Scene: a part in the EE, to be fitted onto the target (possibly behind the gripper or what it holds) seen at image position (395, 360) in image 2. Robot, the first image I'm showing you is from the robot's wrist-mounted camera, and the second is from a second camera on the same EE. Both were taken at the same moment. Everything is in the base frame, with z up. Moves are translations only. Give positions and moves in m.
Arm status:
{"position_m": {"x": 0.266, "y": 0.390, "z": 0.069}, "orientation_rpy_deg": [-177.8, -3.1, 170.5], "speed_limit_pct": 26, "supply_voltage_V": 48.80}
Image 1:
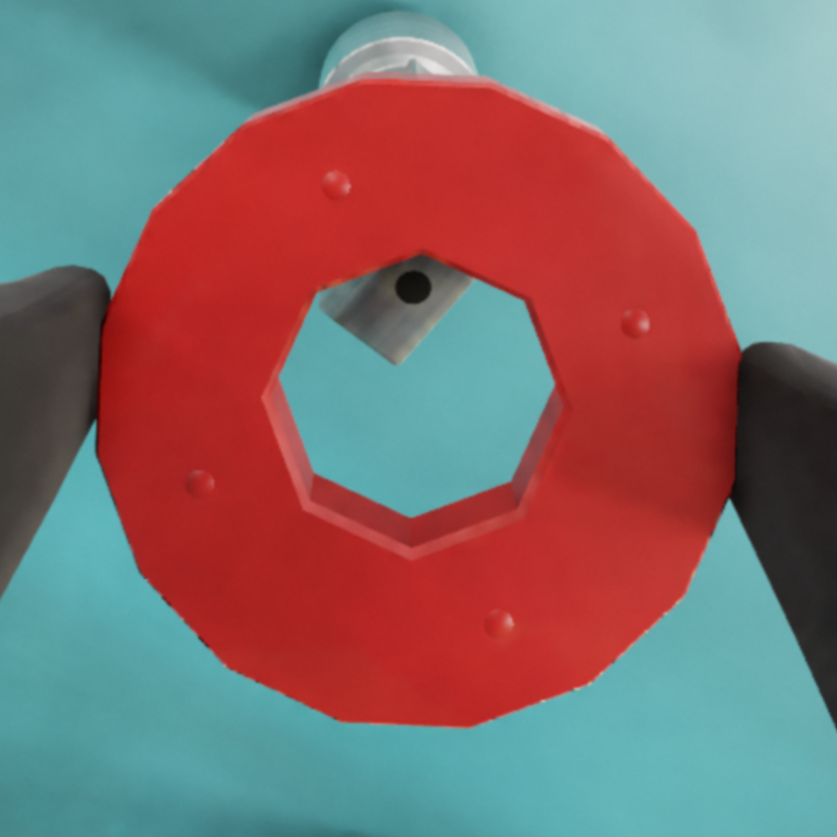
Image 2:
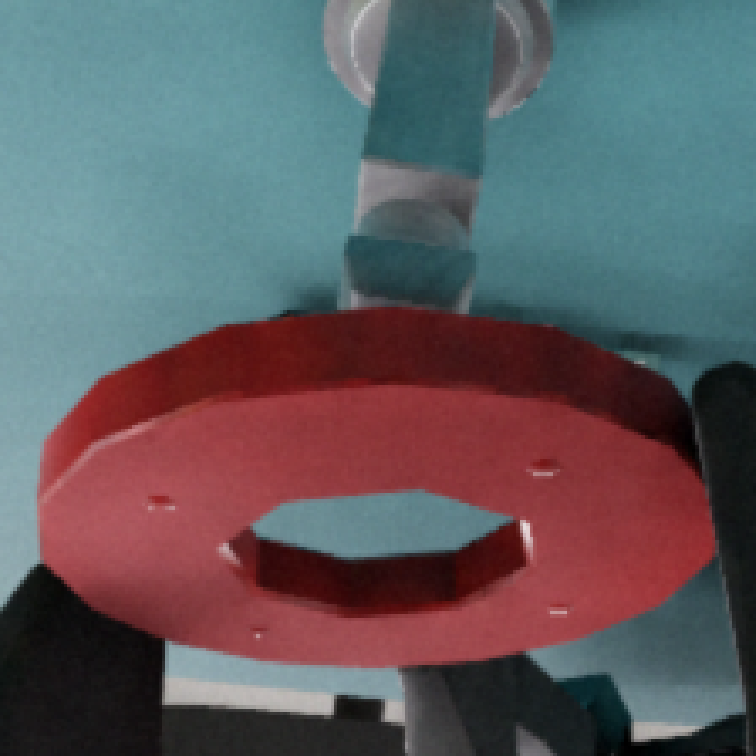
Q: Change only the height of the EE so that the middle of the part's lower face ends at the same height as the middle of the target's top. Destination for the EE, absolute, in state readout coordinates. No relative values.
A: {"x": 0.266, "y": 0.390, "z": 0.057}
